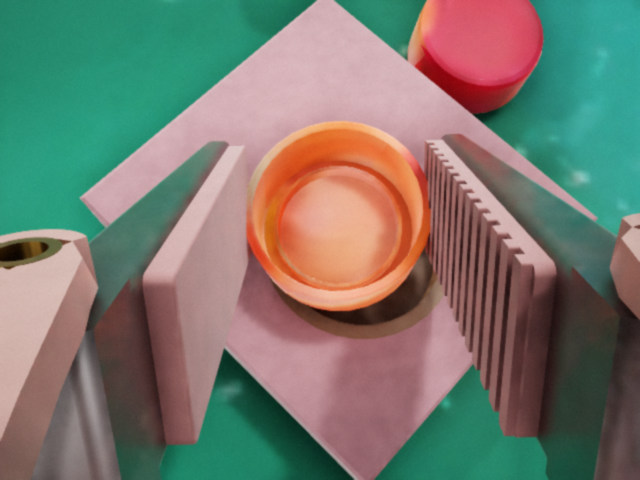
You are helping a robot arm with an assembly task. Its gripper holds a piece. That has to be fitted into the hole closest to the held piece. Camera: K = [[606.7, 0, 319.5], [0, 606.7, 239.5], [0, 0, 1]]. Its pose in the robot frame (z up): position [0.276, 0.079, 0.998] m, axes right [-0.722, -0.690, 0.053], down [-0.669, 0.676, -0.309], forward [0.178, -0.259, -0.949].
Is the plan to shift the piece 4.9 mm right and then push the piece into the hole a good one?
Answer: No. Tilt the piece's upper end 3° right, pivoting on its leading end. Then make that move, and slide it straight in.

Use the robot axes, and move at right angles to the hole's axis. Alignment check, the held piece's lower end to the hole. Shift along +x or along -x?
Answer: -x

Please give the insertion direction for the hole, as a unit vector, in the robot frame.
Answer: [0.00, 0.00, -1.00]

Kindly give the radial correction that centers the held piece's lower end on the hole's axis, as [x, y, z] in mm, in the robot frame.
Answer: [-4.1, -2.6, 0.0]

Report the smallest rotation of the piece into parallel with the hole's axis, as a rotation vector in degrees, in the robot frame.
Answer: [3, -2, 0]
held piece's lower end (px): [338, 231]
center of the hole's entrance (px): [360, 240]
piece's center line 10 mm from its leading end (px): [339, 213]
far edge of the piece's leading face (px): [360, 159]
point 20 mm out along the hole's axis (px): [374, 204]
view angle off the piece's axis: 18°
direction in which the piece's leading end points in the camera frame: [0.00, 0.30, 0.95]
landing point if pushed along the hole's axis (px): [336, 235]
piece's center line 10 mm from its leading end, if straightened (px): [342, 213]
